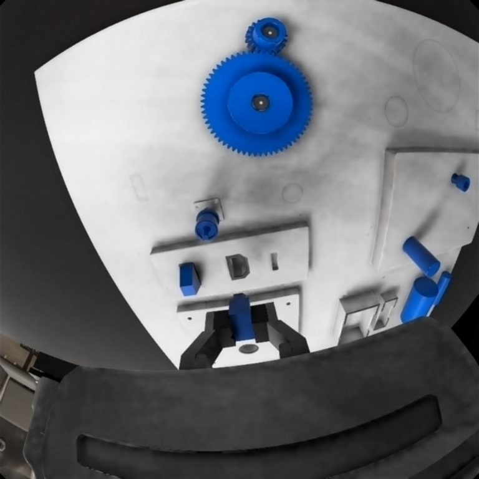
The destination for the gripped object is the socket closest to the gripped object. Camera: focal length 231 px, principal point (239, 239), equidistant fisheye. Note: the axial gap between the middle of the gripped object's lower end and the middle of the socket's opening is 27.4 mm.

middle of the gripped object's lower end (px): (241, 303)
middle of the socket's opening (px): (238, 267)
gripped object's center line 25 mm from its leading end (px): (242, 326)
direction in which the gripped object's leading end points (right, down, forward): [-0.02, -0.30, 0.95]
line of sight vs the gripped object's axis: 33°
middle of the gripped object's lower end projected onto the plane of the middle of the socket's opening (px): (239, 276)

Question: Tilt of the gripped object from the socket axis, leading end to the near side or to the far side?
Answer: far side

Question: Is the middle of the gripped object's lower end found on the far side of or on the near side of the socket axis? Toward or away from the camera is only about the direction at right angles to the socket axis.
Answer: far side
